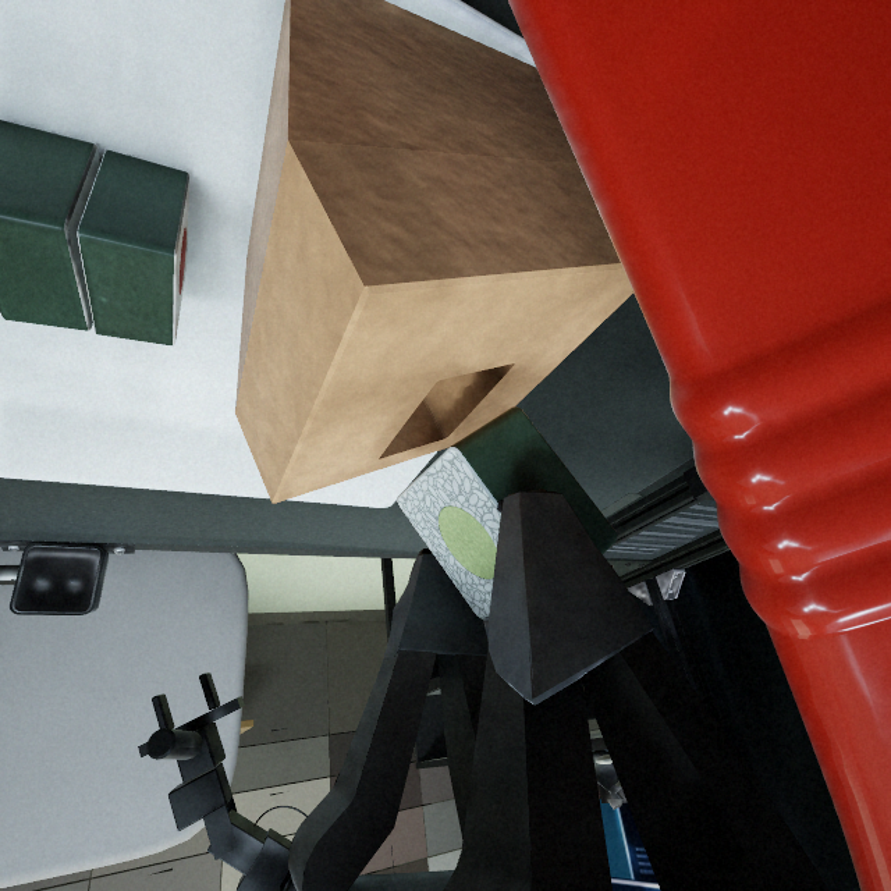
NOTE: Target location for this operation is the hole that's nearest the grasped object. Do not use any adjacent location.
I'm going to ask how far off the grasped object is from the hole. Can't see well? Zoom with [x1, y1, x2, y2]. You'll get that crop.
[300, 280, 600, 580]
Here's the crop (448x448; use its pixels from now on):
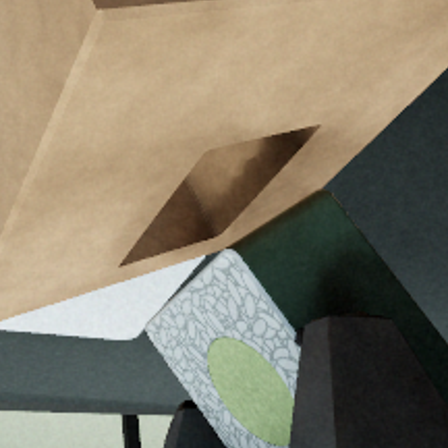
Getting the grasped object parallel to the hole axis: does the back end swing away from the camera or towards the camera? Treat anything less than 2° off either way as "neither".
towards
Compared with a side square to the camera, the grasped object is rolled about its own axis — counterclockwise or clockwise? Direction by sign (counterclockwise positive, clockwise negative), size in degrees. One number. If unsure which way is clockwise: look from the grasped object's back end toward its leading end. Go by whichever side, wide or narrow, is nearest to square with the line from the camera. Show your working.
Across its leading end, its midline runs from [178, 291] to [270, 231]
Square to the camera, that would run from [173, 298] to [279, 221]
So it's rolled about 33° clockwise
Answer: -33
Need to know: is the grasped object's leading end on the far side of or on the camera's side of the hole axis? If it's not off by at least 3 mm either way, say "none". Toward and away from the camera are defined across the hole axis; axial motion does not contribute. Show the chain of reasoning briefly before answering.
Leading end at [226, 259], hole at [213, 200]
Gap along the axis ≈ 13.2 mm
Pushed straight in, it lands at [189, 189]
Its miss has a component of 20.8 px towards the camera
Scale that way ≈ 1.84 px/mm
Offset = 20.8 / 1.84 = 11.3 mm
Answer: camera's side
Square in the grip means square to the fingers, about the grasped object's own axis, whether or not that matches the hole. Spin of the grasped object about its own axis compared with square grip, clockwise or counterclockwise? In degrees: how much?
counterclockwise, 4°
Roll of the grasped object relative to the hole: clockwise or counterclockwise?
counterclockwise
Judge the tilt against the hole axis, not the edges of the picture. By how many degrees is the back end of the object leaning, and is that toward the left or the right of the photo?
8°, toward the right.
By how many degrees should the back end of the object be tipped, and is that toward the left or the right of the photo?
8°, toward the left.
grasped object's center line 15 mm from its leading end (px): [282, 337]
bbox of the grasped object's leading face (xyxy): [141, 181, 326, 327]
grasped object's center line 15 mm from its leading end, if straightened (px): [270, 344]
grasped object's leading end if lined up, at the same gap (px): [247, 265]
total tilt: 12°
